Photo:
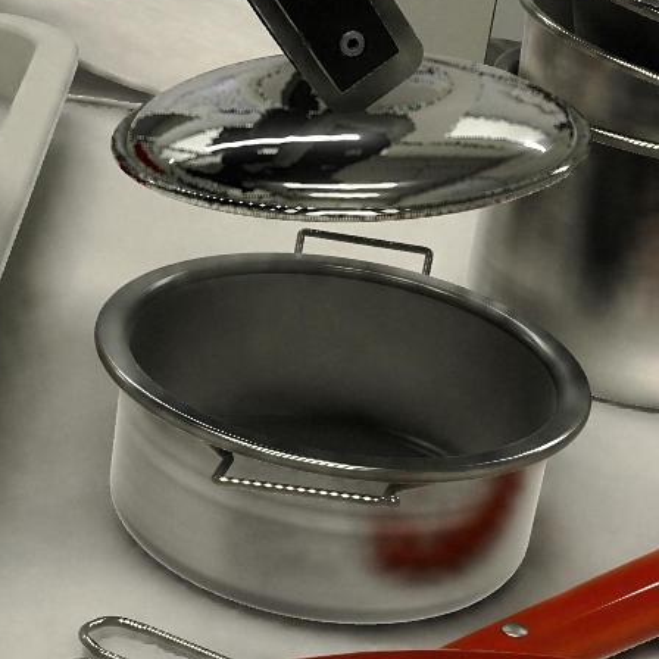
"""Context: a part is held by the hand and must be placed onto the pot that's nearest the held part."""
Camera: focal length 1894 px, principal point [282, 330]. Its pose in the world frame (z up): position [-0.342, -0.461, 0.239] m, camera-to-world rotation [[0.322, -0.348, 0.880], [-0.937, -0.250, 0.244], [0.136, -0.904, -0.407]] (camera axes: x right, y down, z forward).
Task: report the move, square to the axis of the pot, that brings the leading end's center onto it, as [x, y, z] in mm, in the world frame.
[-12.4, -8.7, 0.0]
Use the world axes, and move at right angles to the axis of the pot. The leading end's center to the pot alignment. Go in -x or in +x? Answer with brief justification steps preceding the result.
Move right ≈ 5.5 mm, along [0.24, -0.97, 0.00]
Move away from the camera ≈ -14.1 mm, along [0.97, 0.24, 0.00]
x: 5.5 × 0.24 + -14.1 × 0.97 = -12.4 mm
Answer: -x
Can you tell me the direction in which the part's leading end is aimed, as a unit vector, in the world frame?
[0.05, -0.15, -0.99]
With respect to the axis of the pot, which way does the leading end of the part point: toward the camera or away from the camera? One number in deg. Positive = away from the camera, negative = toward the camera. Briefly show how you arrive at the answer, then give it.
If it were straight, the part would be seen about 72° from end-on
It's seen about 71° from end-on
Its back end leans 72 - 71 = 1° toward the camera, so its leading end points away from the camera
Answer: 1
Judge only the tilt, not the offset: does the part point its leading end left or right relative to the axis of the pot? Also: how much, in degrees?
right, 9 degrees
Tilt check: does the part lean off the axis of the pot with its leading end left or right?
right
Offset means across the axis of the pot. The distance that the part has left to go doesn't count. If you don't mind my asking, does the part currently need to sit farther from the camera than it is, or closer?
closer
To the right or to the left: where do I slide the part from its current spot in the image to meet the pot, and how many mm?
To the right, 5.5 mm
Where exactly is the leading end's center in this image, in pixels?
[350, 140]
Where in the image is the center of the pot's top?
[345, 348]
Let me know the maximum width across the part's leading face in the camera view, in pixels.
479 px
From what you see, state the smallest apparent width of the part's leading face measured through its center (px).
156 px
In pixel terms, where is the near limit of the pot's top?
[328, 463]
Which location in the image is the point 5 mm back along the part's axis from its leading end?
[350, 116]
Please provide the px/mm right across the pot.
5.0
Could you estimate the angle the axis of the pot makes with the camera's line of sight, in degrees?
66 degrees
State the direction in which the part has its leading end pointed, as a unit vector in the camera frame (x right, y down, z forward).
[0.03, 0.91, 0.41]
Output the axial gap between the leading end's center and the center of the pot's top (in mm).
38.5 mm
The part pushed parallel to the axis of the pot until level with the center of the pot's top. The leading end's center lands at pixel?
[322, 316]
